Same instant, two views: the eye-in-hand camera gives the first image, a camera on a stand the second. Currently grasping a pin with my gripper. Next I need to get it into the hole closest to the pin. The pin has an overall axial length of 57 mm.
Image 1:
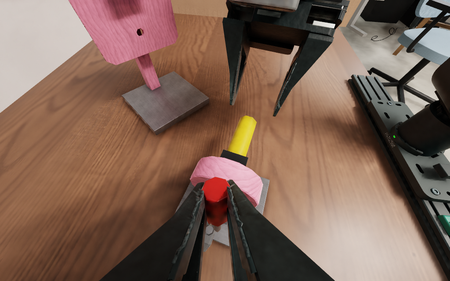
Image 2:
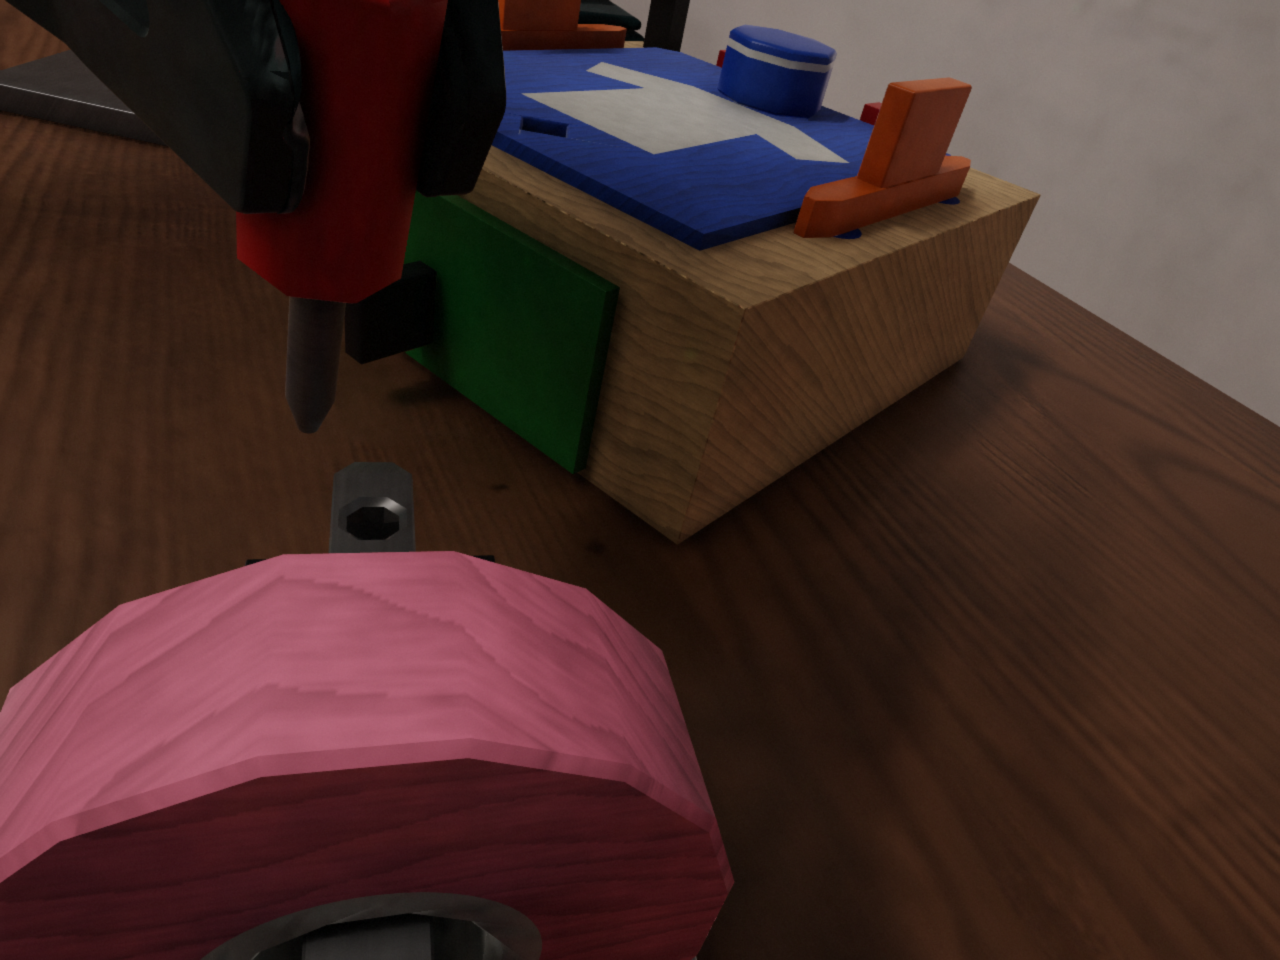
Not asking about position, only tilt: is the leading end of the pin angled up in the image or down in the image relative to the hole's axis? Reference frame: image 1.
down

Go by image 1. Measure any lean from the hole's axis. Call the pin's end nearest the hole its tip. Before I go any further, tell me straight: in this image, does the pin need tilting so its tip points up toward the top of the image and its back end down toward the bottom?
Yes

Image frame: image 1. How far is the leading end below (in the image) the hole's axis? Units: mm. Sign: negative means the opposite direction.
2.1

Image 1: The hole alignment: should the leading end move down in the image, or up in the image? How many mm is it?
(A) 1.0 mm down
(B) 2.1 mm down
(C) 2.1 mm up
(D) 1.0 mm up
C

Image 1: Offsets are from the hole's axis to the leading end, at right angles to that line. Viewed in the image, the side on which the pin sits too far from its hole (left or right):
Right
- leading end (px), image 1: (217, 230)
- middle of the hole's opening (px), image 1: (208, 229)
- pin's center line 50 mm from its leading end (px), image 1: (216, 195)
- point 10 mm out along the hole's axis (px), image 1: (208, 227)
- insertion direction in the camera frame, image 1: [-0.03, 0.56, 0.83]
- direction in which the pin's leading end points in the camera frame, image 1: [-0.02, 0.76, 0.65]
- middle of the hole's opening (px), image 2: (373, 517)
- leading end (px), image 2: (308, 427)
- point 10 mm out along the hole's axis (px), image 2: (373, 460)
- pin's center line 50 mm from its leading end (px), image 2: (338, 31)
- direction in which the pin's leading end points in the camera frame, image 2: [-0.34, 0.59, 0.73]
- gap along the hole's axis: 15.4 mm
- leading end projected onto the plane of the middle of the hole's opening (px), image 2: (313, 521)
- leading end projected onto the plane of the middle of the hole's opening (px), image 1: (217, 231)
